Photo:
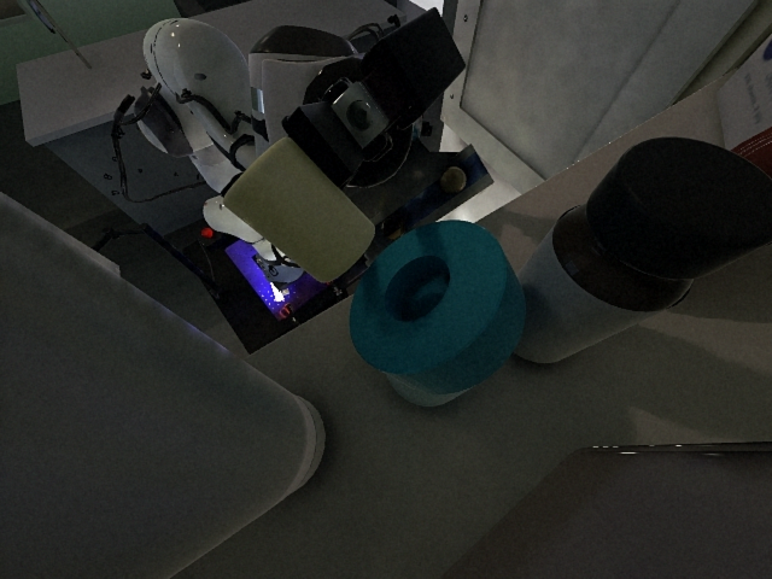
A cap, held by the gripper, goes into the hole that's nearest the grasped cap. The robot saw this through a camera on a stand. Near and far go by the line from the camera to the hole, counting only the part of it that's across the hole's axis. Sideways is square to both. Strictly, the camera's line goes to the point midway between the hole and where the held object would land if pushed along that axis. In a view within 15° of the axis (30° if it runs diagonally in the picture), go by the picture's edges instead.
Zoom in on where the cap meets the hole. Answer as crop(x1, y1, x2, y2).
crop(130, 70, 490, 430)
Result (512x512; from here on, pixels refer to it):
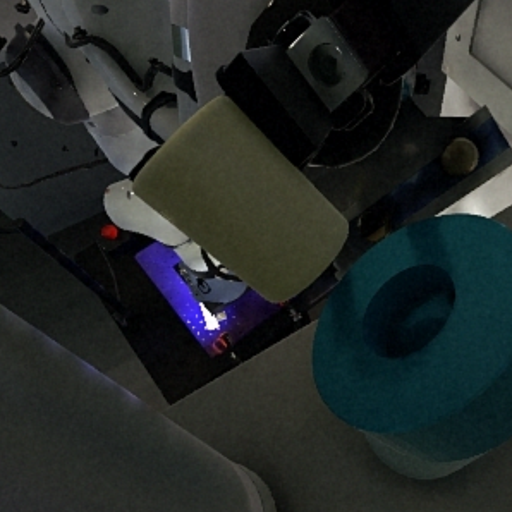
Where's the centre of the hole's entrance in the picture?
[405, 309]
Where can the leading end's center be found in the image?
[309, 262]
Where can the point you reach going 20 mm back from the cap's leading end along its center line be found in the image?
[241, 195]
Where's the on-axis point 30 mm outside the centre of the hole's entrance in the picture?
[333, 234]
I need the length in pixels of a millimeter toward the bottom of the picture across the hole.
3.9
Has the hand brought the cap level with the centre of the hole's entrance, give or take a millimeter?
No
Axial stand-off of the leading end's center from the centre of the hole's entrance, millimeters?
26.8 mm
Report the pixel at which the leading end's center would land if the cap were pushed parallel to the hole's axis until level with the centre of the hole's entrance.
[375, 322]
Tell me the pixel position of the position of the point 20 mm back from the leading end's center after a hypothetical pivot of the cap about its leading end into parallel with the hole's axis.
[242, 201]
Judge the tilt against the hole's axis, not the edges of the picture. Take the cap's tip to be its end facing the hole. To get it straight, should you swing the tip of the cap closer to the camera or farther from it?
farther
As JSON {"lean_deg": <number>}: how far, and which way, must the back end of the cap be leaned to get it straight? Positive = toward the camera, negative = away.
{"lean_deg": 12}
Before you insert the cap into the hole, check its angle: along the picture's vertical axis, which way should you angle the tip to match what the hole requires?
Up
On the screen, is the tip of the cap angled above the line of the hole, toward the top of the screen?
No
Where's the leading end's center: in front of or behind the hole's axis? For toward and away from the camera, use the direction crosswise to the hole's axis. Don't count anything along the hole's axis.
Behind
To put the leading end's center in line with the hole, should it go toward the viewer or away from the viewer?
Toward
